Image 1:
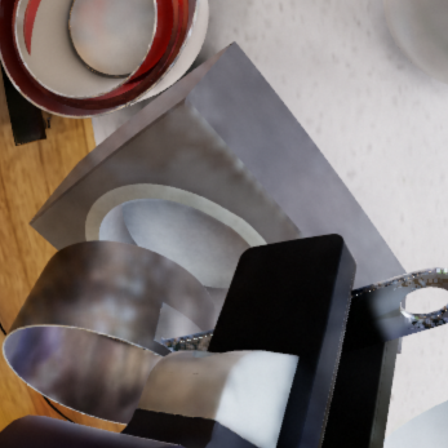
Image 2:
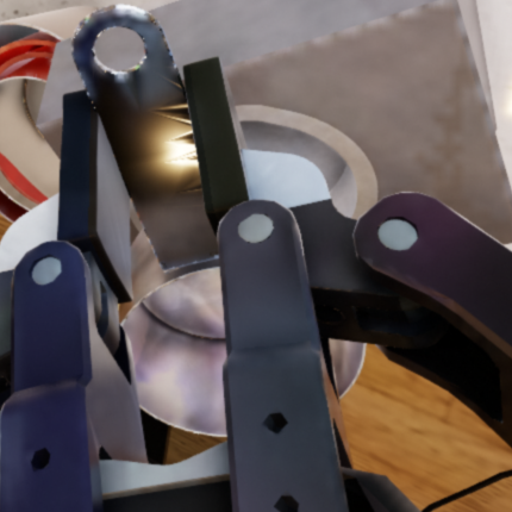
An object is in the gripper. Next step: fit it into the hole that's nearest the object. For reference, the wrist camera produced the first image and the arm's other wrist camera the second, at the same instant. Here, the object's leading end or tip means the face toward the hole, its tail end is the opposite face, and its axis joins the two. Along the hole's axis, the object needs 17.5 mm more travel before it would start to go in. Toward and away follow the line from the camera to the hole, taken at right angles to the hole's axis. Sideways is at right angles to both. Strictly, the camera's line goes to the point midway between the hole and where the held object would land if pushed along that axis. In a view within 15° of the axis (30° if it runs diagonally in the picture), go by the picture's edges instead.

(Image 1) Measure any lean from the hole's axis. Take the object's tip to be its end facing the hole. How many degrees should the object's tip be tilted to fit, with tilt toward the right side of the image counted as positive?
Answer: 9°

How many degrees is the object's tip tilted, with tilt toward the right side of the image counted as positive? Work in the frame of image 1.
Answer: -9°

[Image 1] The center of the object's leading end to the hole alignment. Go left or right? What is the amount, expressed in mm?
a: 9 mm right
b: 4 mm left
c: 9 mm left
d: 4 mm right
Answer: a

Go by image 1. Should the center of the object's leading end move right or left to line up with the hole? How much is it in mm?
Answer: 9 mm right
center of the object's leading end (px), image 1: [128, 299]
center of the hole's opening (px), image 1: [179, 268]
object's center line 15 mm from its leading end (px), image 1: [115, 344]
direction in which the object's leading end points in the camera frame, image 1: [0.07, -0.78, 0.62]
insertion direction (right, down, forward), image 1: [0.23, -0.74, 0.63]
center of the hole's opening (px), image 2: [247, 199]
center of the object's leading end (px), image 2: [226, 270]
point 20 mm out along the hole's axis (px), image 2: [250, 260]
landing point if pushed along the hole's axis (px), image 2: [225, 217]
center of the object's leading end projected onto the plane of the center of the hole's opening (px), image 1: [152, 255]
